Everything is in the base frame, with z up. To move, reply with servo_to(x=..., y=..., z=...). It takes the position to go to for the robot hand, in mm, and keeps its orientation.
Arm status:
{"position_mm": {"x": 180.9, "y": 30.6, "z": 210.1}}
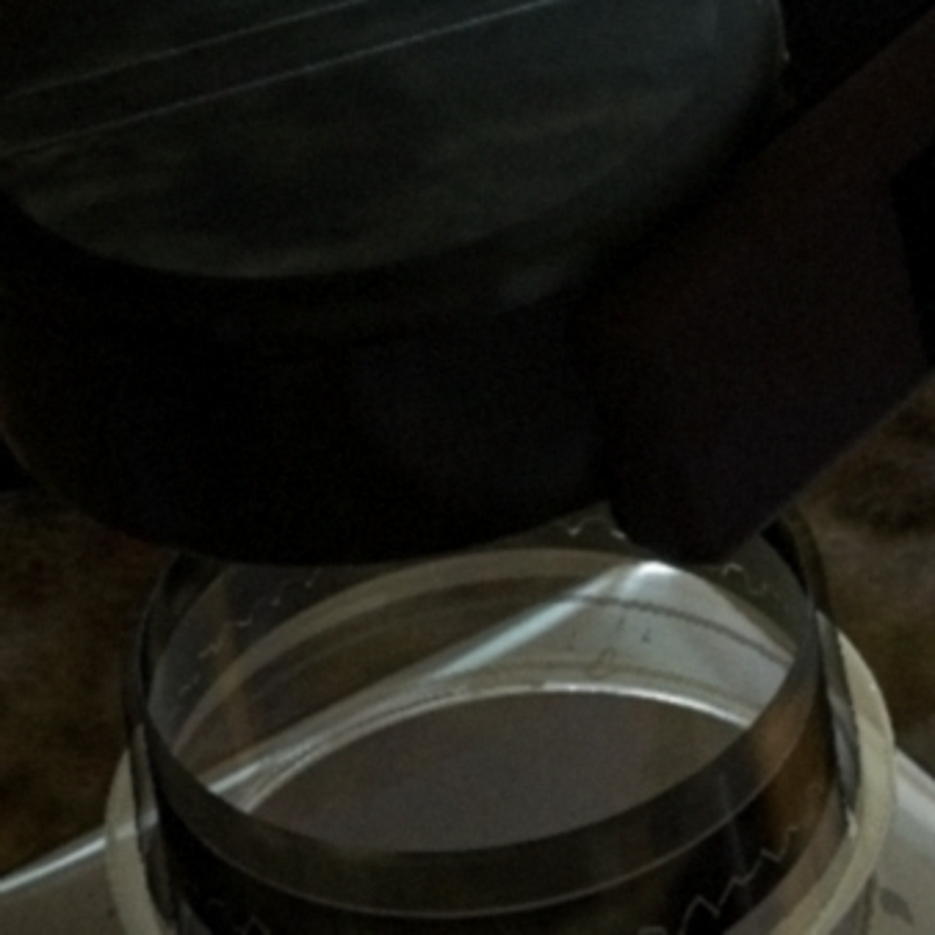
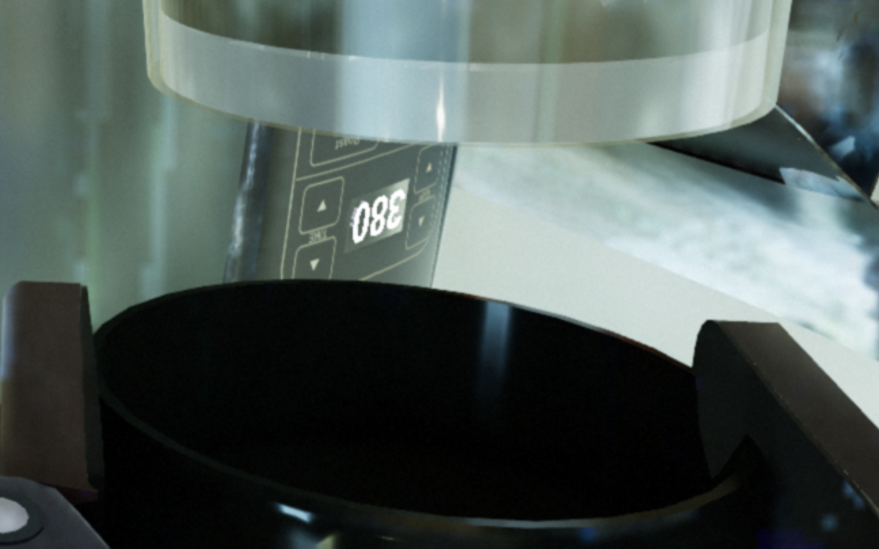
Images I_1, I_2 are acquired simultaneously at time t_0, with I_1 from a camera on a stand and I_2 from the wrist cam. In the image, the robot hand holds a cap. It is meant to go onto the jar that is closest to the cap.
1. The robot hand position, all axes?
{"x": 180.9, "y": 30.6, "z": 210.1}

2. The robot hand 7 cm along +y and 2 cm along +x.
servo_to(x=200.9, y=100.6, z=210.1)

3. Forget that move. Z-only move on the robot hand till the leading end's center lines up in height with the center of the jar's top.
servo_to(x=180.9, y=30.6, z=184.8)
